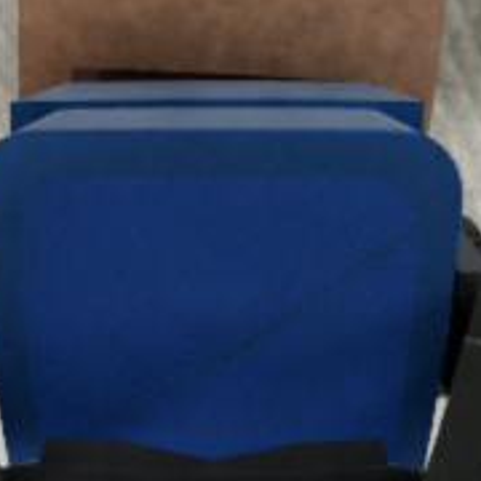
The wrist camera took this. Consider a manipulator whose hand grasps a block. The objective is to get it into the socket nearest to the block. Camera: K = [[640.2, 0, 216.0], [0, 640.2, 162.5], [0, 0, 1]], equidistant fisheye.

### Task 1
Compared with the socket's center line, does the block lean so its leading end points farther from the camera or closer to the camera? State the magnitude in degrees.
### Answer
farther, 7°
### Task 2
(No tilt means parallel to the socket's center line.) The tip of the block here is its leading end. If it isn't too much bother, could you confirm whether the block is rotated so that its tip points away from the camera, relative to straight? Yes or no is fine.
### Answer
Yes
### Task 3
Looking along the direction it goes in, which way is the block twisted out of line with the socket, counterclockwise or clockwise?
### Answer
It's twisted 3° counterclockwise out of line.
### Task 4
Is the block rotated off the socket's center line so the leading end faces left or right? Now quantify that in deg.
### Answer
right, 1°
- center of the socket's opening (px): (216,216)
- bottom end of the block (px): (217,229)
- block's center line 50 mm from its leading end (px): (217,337)
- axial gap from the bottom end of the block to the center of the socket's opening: 7.3 mm
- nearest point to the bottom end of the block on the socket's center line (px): (217,230)
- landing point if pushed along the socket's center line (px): (216,215)
